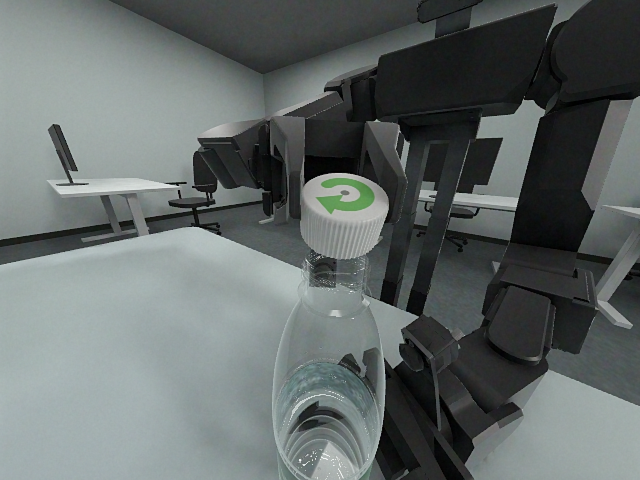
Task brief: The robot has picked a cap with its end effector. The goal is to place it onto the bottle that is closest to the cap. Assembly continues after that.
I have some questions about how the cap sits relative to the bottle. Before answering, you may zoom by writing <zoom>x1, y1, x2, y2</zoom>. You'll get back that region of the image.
<zoom>260, 170, 390, 300</zoom>
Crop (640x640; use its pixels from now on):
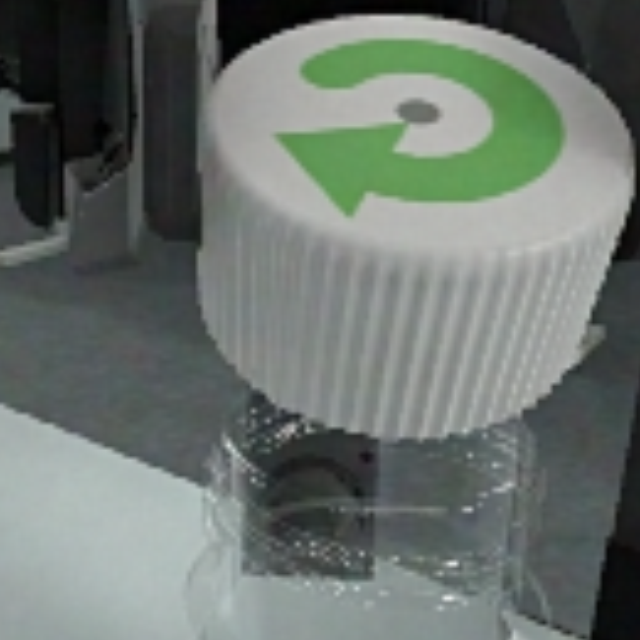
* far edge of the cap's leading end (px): (402, 176)
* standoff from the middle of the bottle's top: 11.4 mm
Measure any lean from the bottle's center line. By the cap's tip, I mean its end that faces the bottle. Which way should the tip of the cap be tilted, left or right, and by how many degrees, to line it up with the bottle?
Right, 4 degrees
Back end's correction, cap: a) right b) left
b
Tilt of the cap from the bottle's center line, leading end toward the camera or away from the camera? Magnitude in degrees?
away, 25°
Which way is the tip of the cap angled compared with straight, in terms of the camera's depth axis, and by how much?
Away from the camera, 25°
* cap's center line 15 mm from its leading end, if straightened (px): (402, 104)
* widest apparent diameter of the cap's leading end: 384 px
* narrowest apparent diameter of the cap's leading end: 261 px
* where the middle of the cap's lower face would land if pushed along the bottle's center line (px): (380, 412)
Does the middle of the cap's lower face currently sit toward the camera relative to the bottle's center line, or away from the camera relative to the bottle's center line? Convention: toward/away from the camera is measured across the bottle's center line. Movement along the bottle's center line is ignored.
away
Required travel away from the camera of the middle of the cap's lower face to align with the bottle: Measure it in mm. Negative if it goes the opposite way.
-3.2
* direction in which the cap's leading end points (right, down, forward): [-0.04, 0.68, 0.73]
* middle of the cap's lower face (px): (389, 289)
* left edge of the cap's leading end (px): (202, 268)
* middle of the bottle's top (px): (376, 428)
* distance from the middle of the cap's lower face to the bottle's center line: 3.2 mm
